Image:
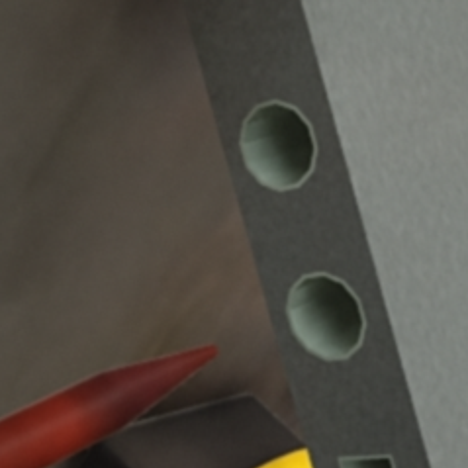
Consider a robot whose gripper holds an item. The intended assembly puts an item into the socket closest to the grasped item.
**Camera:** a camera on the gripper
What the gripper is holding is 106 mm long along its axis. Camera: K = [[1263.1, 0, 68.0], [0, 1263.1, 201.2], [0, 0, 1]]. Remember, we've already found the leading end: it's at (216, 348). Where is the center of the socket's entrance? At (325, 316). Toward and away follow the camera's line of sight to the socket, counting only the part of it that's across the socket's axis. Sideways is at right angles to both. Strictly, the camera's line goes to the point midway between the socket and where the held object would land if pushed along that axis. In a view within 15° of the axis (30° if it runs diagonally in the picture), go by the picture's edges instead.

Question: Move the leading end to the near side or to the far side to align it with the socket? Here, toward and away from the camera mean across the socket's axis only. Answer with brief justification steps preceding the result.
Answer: Leading end at (216, 348), socket at (325, 316)
Gap along the axis ≈ 19.6 mm
Pushed straight in, it lands at (304, 307)
Its miss has a component of 14.2 px to the far side
Scale that way ≈ 5.98 px/mm
Offset = 14.2 / 5.98 = 2.4 mm
=> Near side

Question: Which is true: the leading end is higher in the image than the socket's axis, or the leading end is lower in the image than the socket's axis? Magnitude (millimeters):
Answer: Higher, 2.3 mm

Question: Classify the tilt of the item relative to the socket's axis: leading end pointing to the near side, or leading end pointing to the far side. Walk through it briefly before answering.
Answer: If it were straight, the item would be seen about 42° from end-on
It's seen about 53° from end-on
Its back end leans 53 - 42 = 11° to the far side, so its leading end points to the near side
=> Near side

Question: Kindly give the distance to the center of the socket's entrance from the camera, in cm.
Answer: 17.3 cm

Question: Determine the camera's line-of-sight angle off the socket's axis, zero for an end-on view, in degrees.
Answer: 37°

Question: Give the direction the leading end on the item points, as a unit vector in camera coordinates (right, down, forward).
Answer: [0.78, -0.29, 0.55]

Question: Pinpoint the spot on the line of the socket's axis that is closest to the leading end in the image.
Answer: (238, 359)

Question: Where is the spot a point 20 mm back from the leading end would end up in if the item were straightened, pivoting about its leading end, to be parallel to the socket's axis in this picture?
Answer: (110, 398)
